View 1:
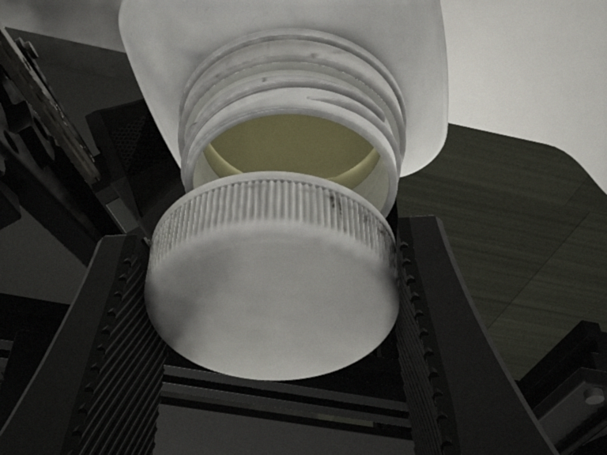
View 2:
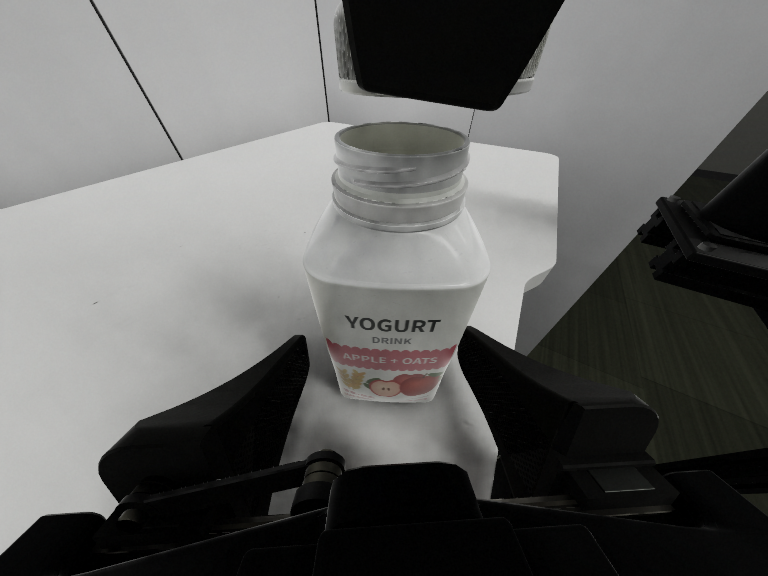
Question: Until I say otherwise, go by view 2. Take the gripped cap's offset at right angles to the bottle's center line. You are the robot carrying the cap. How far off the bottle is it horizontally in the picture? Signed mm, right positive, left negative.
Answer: +5.9 mm
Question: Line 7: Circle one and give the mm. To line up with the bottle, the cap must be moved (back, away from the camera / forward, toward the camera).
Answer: Back, away from the camera, 3.5 mm
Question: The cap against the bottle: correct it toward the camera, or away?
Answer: away
